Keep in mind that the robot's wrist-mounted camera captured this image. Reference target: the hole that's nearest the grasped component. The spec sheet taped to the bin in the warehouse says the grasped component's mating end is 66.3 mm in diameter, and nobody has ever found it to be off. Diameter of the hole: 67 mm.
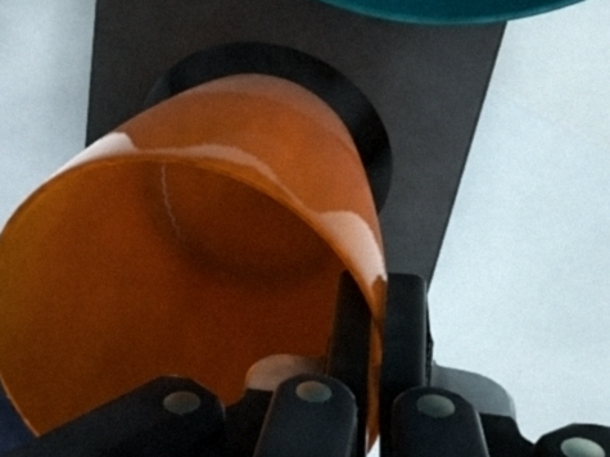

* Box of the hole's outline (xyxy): [137, 41, 392, 262]
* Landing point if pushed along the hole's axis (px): [262, 158]
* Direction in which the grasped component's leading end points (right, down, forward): [0.29, -0.28, 0.91]
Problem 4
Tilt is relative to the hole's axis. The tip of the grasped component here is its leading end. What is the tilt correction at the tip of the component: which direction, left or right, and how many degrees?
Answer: Left, 3.4°
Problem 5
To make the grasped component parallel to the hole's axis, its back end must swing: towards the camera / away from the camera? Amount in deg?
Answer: 7.4 degrees away
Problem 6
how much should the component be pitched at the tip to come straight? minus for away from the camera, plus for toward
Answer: +7.4°
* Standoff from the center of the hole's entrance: 4.1 mm
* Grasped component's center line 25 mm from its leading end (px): [237, 212]
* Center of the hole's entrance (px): [260, 157]
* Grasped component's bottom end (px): [259, 166]
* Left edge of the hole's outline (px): [139, 116]
